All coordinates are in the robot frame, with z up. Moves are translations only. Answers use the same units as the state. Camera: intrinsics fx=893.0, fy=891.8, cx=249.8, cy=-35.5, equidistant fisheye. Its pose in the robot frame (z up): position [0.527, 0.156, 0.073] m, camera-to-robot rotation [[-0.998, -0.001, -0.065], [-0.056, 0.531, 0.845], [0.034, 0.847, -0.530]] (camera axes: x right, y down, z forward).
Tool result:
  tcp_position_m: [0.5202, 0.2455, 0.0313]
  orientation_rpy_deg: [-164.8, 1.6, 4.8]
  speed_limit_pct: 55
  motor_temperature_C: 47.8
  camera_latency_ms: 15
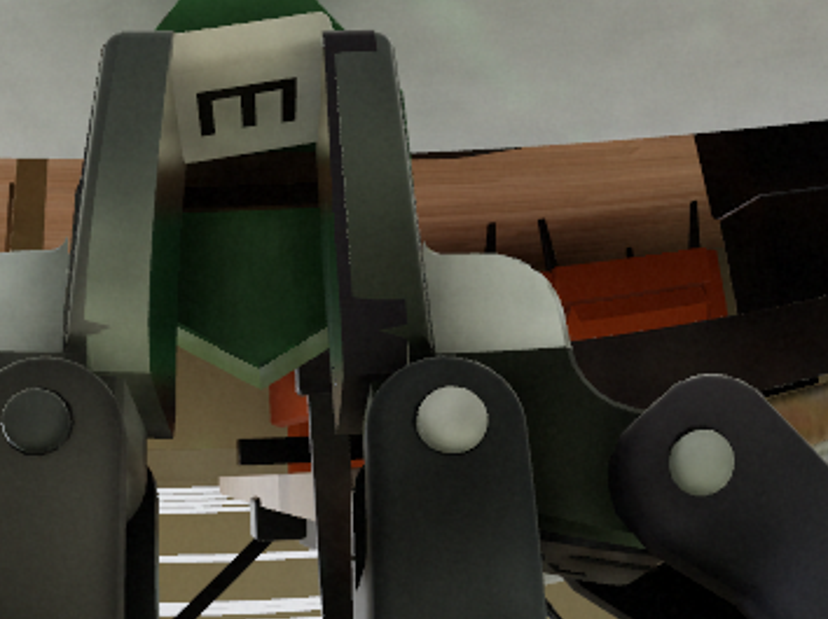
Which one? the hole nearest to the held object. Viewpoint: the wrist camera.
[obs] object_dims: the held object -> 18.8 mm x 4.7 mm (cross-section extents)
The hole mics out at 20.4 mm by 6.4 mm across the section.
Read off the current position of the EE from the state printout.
[0.5202, 0.2455, 0.0313]

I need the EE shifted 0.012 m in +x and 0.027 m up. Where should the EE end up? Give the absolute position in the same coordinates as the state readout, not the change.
[0.5322, 0.2455, 0.0583]

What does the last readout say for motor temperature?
47.8 C
